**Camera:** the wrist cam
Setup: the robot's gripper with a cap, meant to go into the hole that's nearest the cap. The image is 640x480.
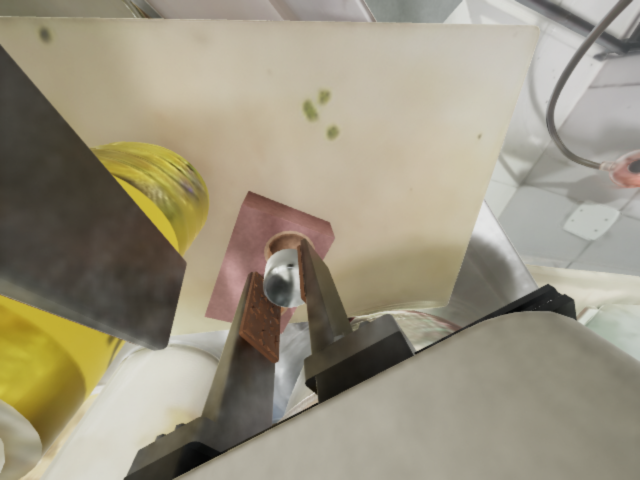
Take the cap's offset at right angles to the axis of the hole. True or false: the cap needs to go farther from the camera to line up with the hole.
False
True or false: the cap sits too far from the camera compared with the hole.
True
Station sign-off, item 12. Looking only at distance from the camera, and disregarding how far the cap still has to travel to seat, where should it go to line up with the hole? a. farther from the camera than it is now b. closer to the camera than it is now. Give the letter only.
b
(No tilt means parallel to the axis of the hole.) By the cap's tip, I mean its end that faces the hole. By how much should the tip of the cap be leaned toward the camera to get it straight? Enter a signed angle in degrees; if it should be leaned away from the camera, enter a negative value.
4°
